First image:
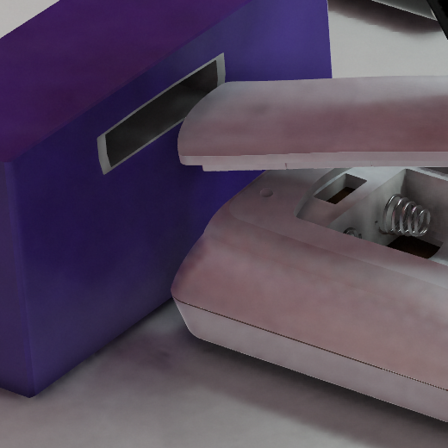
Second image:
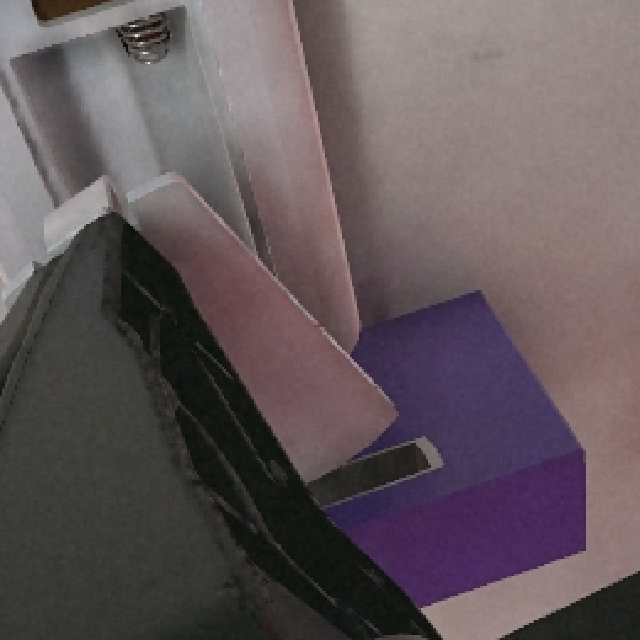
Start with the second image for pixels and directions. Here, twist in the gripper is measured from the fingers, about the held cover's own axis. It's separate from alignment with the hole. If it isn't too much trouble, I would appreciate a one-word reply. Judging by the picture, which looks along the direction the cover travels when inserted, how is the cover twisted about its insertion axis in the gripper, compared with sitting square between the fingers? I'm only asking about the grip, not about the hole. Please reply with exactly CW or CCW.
CCW
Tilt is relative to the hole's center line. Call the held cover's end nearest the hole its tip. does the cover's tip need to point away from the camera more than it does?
no
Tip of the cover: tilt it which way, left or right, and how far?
20° to the left
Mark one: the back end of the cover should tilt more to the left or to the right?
right
